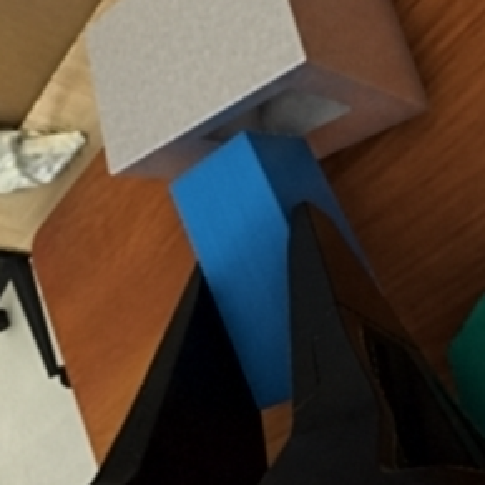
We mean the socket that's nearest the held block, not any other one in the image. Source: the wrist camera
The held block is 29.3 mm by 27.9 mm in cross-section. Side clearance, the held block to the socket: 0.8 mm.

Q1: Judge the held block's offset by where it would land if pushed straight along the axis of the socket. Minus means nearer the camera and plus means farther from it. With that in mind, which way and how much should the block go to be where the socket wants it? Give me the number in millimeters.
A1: -6 mm
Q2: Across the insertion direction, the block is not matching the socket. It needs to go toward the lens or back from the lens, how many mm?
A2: Toward the lens, 6 mm.
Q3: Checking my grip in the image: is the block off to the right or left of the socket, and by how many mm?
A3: Left, 13 mm
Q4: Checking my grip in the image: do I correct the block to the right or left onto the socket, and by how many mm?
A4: Right, 13 mm
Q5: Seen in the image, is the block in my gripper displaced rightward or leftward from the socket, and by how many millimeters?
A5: Leftward, 13 mm
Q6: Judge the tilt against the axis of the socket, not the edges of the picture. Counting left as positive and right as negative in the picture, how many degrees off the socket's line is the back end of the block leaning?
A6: -10°
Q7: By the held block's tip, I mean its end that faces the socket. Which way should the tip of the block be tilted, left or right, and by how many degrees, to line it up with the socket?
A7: Right, 10 degrees
